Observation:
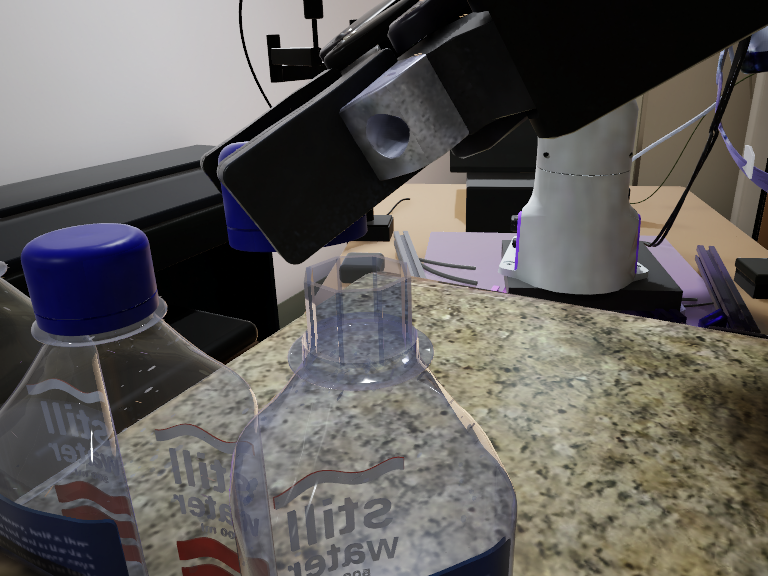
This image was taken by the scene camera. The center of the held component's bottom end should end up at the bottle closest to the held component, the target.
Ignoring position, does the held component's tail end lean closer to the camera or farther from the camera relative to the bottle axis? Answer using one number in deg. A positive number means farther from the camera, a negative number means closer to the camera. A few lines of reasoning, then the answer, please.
Bottom at (299, 237)
10 mm back along its center line: (294, 190)
If it were straight, that would be at (295, 191)
The difference has a component of 1.3 px farther from the camera
At about 1.07 px/mm, that's 1.3 / 1.07 = 1.2 mm
Its tail end leans asin(1.2 / 10) = 7° that way, so its bottom points closer to the camera
=> 7
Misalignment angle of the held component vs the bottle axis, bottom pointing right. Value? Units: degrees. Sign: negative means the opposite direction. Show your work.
Bottom at (299, 237)
10 mm back along its center line: (294, 190)
If it were straight, that would be at (295, 191)
The difference has a component of 1.6 px left
At about 4.84 px/mm, that's 1.6 / 4.84 = 0.3 mm
Its tail end leans asin(0.3 / 10) = 2° that way, so its bottom points right
=> 2
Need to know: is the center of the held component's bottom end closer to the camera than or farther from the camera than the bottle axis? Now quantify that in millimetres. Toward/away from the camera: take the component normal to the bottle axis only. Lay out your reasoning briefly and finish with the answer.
Bottom at (299, 237), bottle at (357, 272)
Gap along the axis ≈ 7.1 mm
Pushed straight on, it lands at (302, 269)
Its miss has a component of 6.5 px farther from the camera
Scale that way ≈ 1.58 px/mm
Offset = 6.5 / 1.58 = 4.1 mm
=> farther, 4.1 mm
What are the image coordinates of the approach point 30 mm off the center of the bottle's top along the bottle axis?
(350, 127)
